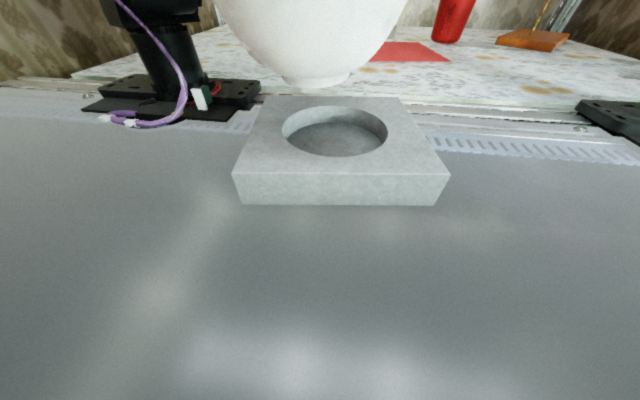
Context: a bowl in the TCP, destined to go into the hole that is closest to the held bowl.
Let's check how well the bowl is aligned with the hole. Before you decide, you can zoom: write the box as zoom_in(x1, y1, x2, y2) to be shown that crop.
zoom_in(230, 0, 450, 220)
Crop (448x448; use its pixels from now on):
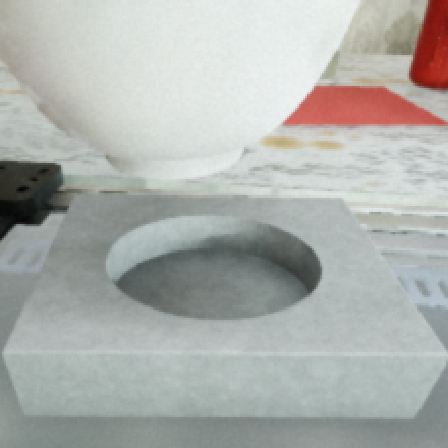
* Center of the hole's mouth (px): [213, 258]
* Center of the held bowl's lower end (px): [174, 151]
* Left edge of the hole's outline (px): [107, 256]
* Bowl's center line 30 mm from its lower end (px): [169, 46]
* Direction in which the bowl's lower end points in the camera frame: [0.04, 0.64, 0.77]
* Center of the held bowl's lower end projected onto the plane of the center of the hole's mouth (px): [174, 244]
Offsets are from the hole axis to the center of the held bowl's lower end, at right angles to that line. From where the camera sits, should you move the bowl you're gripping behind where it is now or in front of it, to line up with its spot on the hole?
In front
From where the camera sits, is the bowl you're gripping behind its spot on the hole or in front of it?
Behind
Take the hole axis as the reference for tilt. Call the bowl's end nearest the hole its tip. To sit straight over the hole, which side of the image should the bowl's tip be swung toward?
Left
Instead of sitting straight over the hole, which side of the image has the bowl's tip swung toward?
Right
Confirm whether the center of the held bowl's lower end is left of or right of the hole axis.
Left
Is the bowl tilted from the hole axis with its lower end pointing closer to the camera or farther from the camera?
Farther
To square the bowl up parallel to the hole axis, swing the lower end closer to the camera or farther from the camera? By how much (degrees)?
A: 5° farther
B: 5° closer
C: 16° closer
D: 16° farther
B
